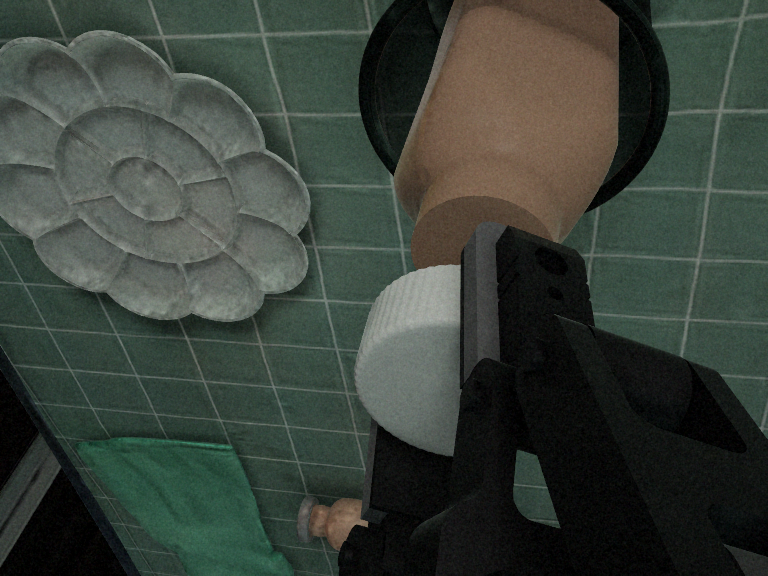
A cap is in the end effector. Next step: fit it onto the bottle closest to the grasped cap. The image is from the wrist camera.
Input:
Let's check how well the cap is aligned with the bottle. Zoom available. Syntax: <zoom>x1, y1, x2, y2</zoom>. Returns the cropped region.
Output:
<zoom>300, 80, 680, 460</zoom>
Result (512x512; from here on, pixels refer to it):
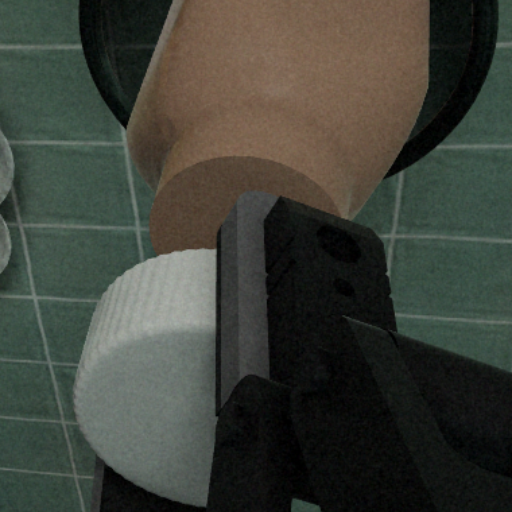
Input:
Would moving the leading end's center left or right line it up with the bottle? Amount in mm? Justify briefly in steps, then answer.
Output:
Leading end at (220, 349), bottle at (245, 236)
Gap along the axis ≈ 30.0 mm
Pushed straight on, it lands at (244, 227)
Its miss has a component of 2.6 px left
Scale that way ≈ 5.74 px/mm
Offset = 2.6 / 5.74 = 0.5 mm
So: 0.5 mm right
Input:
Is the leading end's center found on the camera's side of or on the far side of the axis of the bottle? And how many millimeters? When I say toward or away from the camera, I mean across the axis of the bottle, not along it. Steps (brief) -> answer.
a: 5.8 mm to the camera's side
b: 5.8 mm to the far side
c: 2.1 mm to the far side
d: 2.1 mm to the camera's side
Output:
Leading end at (220, 349), bottle at (245, 236)
Gap along the axis ≈ 30.0 mm
Pushed straight on, it lands at (244, 227)
Its miss has a component of 9.2 px towards the camera
Scale that way ≈ 4.37 px/mm
Offset = 9.2 / 4.37 = 2.1 mm
So: d
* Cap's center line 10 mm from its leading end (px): (212, 397)
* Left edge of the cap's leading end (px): (91, 325)
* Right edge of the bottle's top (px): (344, 255)
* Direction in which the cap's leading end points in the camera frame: [0.20, -0.65, 0.73]
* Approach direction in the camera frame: [0.21, -0.67, 0.71]
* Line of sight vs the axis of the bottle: 40°
